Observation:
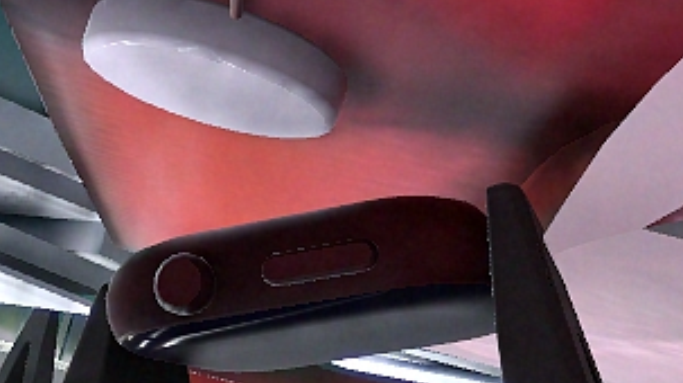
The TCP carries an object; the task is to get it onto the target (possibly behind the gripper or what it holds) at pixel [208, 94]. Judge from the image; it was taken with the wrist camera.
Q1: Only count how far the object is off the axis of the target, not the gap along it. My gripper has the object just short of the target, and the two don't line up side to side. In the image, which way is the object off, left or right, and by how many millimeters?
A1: Right, 17.2 mm

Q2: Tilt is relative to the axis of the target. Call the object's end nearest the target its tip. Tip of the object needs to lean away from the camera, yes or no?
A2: No

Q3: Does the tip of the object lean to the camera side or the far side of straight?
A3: It leans to the far side, by 5°.

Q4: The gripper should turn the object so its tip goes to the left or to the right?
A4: So the tip goes to the right.

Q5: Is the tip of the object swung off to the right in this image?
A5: No.

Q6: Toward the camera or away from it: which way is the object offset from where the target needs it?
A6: Away
